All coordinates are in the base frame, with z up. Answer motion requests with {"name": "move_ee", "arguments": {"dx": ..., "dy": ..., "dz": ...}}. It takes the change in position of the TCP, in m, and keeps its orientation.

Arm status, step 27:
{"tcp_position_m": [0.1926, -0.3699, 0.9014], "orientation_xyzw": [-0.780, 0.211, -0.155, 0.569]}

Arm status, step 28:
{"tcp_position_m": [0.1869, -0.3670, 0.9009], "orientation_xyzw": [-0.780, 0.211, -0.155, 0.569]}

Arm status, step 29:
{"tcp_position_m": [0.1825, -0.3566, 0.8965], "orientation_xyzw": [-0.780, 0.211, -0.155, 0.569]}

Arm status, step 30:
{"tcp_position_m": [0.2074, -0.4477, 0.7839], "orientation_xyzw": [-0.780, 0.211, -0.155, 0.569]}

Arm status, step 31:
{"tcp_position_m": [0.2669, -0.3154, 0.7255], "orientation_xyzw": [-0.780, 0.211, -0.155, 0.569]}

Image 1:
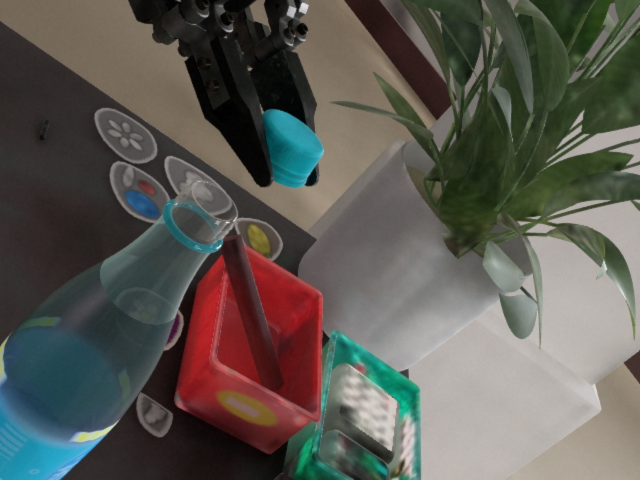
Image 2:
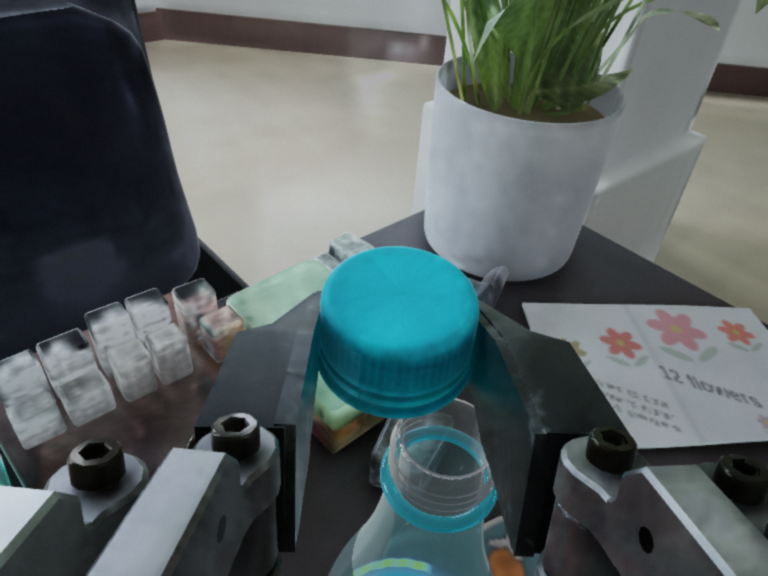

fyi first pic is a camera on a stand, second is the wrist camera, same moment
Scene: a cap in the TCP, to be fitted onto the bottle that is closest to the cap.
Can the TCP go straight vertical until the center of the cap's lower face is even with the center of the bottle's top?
{"name": "move_ee", "arguments": {"dx": 0.0000, "dy": 0.0000, "dz": -0.0255}}
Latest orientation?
[-0.780, 0.211, -0.155, 0.569]
